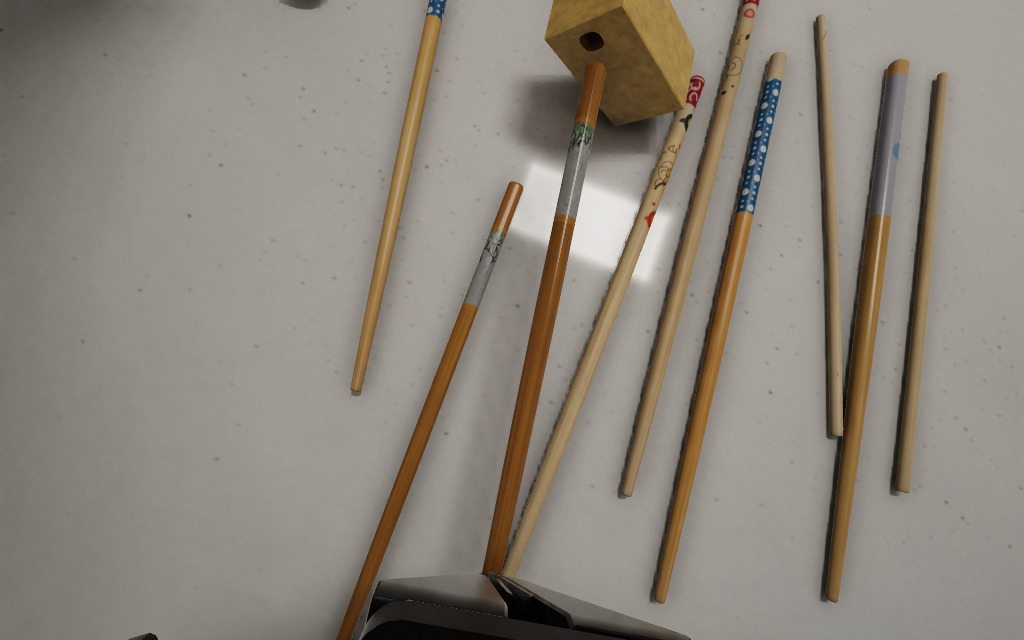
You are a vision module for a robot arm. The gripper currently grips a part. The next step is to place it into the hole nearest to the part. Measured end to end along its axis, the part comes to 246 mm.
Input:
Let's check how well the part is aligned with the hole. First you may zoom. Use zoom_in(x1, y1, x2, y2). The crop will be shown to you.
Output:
zoom_in(510, 20, 660, 170)
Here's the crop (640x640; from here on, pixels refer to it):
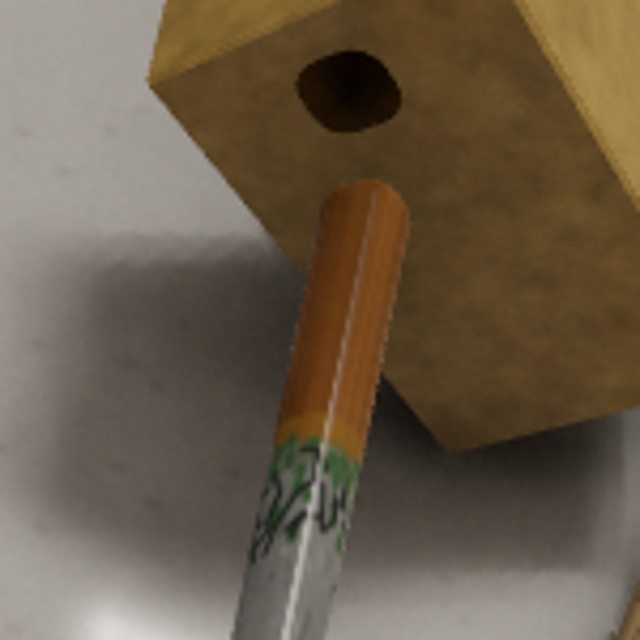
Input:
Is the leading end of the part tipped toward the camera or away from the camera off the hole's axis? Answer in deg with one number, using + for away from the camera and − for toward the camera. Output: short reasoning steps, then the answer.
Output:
If it were straight, the part would be seen about 51° from end-on
It's seen about 52° from end-on
Its tail end leans 52 - 51 = 1° away from the camera, so its leading end points toward the camera
So: -1
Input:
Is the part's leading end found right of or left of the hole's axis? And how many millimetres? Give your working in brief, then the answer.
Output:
Leading end at (367, 206), hole at (348, 92)
Gap along the axis ≈ 10.2 mm
Pushed straight in, it lands at (391, 96)
Its miss has a component of 42.5 px right
Scale that way ≈ 12.12 px/mm
Offset = 42.5 / 12.12 = 3.5 mm
So: right, 3.5 mm
